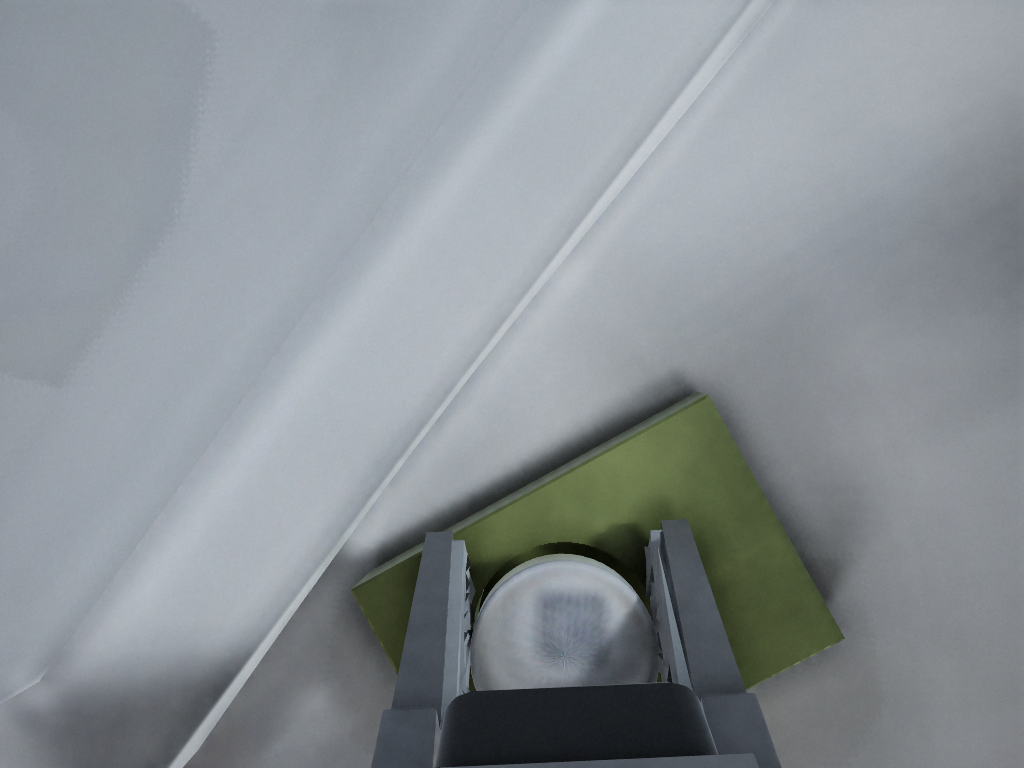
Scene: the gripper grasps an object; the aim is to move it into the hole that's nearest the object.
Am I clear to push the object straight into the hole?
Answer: No. Tilt the object's rear end 7.4° away from the camera, pivoting on its leading end. Then slide it straight in.
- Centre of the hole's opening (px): [564, 634]
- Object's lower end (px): [562, 643]
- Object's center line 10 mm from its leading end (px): [564, 652]
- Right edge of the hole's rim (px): [657, 645]
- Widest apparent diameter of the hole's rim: 186 px
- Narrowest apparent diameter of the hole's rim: 181 px
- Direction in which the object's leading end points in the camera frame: [0.03, 0.11, 0.99]
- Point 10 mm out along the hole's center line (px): [563, 650]
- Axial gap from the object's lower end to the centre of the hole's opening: 0.0071 m
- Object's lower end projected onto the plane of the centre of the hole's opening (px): [564, 632]
